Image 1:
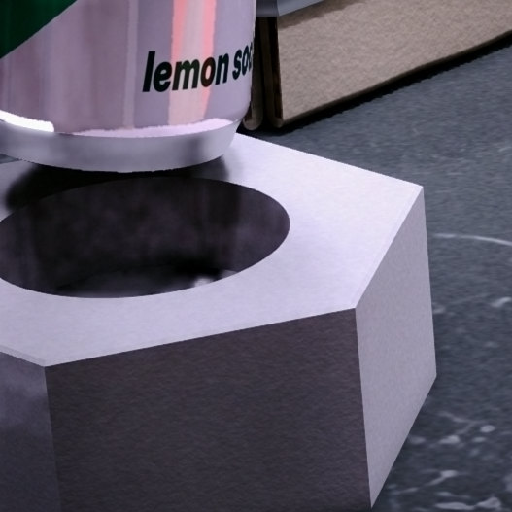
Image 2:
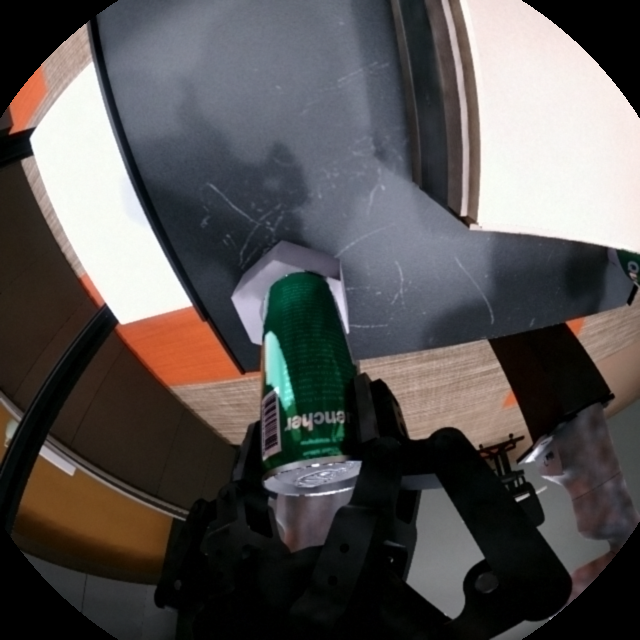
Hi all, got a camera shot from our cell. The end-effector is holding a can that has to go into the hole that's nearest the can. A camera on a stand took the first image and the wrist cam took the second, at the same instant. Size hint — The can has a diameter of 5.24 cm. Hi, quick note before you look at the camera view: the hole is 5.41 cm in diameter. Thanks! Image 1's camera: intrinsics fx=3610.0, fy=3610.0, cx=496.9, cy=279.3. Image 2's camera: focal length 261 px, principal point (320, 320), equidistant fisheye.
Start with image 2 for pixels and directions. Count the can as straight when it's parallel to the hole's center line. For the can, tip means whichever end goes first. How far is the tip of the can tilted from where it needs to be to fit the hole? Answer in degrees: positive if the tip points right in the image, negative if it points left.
-10°

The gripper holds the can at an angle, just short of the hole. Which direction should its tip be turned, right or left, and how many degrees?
Right, 10 degrees

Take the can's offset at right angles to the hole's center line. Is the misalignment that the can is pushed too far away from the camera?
No

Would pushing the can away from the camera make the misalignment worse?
No

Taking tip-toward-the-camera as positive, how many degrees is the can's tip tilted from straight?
-3 degrees

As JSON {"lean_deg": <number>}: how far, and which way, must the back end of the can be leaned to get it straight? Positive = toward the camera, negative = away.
{"lean_deg": -3}

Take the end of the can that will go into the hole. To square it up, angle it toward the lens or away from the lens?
Toward the lens

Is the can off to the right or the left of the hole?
It's off to the right.

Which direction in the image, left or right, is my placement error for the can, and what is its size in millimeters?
Right, 4 mm
